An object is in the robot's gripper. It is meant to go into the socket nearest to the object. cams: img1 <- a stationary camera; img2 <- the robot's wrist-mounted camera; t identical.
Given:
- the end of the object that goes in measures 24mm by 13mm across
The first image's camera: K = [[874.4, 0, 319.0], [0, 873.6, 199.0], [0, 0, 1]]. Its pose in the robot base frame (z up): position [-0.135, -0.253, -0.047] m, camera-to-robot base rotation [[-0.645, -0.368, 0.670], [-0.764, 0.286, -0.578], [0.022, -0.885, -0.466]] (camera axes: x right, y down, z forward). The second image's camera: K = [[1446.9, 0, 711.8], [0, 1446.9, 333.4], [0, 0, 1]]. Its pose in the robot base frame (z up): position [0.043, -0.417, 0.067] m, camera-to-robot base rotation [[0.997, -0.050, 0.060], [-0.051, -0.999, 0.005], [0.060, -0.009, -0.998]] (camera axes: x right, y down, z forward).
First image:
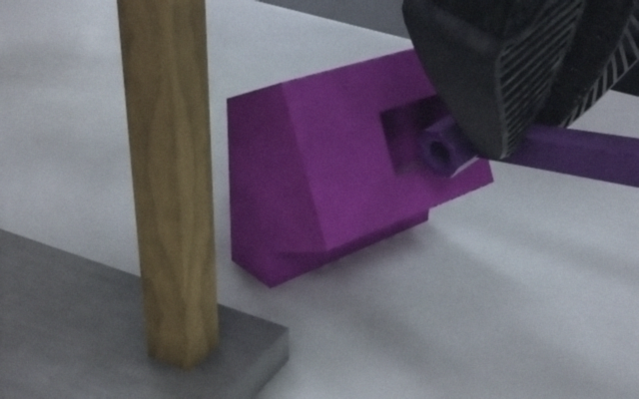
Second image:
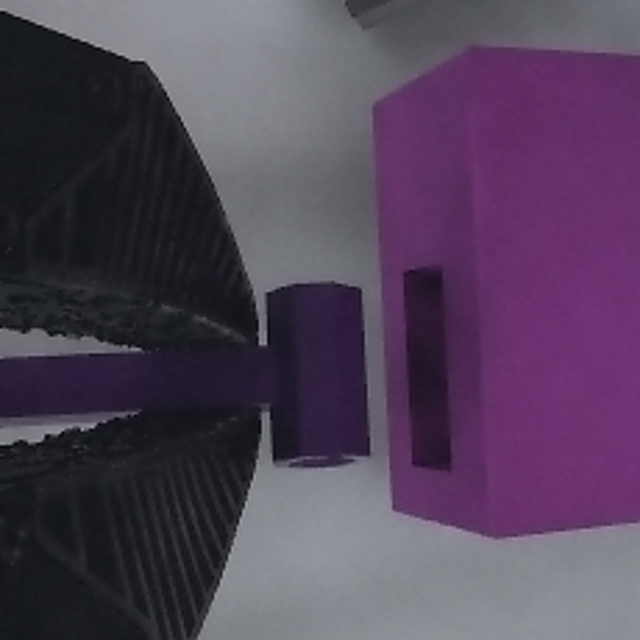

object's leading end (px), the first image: (448, 131)
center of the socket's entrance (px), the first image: (424, 131)
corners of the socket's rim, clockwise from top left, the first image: (378, 112), (452, 89), (467, 150), (395, 177)
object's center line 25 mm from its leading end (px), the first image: (524, 144)
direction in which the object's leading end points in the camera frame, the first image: [-0.63, -0.18, 0.75]
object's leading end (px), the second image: (365, 374)
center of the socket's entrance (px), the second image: (426, 368)
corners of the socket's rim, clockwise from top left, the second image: (402, 271), (441, 263), (452, 472), (412, 465)
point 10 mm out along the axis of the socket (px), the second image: (357, 372)
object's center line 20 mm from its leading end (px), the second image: (216, 382)
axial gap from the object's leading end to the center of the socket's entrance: 8 mm
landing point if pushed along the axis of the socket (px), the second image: (424, 371)
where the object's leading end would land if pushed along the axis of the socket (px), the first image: (426, 135)

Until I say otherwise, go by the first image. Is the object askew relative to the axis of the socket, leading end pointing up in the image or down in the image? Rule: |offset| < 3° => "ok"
up

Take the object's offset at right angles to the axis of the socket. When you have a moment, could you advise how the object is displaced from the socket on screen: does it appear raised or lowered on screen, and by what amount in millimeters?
Lowered, 1 mm

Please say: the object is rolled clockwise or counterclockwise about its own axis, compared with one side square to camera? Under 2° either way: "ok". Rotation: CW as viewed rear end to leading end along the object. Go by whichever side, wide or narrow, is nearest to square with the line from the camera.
counterclockwise

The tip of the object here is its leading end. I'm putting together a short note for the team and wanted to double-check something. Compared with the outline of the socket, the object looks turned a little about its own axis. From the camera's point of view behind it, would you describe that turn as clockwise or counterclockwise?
Counterclockwise

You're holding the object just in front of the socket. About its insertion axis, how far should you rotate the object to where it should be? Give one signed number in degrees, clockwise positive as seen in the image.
+11.4°

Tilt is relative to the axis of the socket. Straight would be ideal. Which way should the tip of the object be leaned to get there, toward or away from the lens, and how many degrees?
Away from the lens, 1.6°

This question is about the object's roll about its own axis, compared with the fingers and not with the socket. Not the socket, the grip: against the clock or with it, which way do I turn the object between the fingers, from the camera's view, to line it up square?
with

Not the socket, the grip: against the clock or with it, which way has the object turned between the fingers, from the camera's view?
against
